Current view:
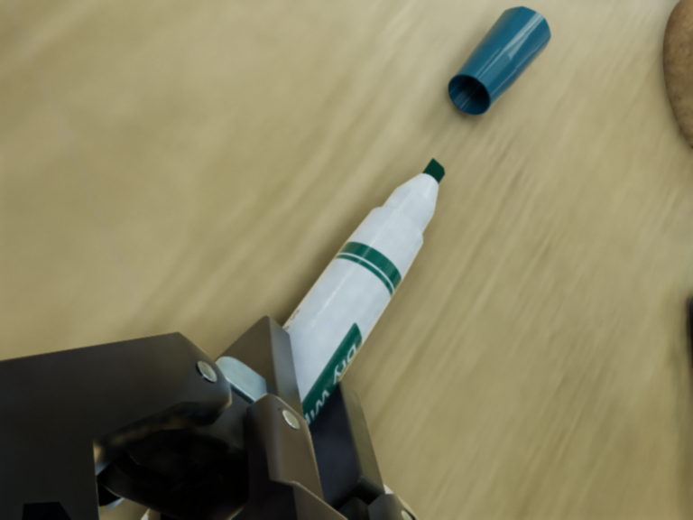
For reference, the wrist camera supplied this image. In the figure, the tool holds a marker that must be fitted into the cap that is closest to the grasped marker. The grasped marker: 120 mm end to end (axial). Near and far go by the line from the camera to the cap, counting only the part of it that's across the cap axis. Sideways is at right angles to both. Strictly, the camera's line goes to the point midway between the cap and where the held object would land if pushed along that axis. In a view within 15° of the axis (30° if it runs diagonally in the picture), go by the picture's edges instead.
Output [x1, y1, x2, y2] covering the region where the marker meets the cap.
[400, 20, 590, 210]
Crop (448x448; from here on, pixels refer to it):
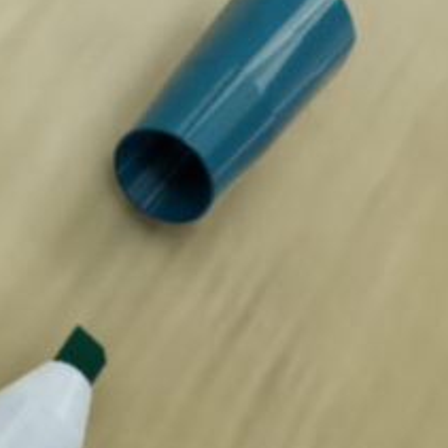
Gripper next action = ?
Swing the marker's tail end 4.4° left and 2.6° towards the camera, pivoting on its leading end. Move the marker 5.4 mm left. Then guide it straight in.
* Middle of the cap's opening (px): (162, 177)
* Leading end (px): (90, 334)
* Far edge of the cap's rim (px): (138, 206)
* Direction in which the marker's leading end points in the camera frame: [0.52, -0.74, 0.42]
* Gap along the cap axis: 25.3 mm
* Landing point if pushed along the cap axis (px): (195, 207)
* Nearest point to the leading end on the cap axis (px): (55, 301)
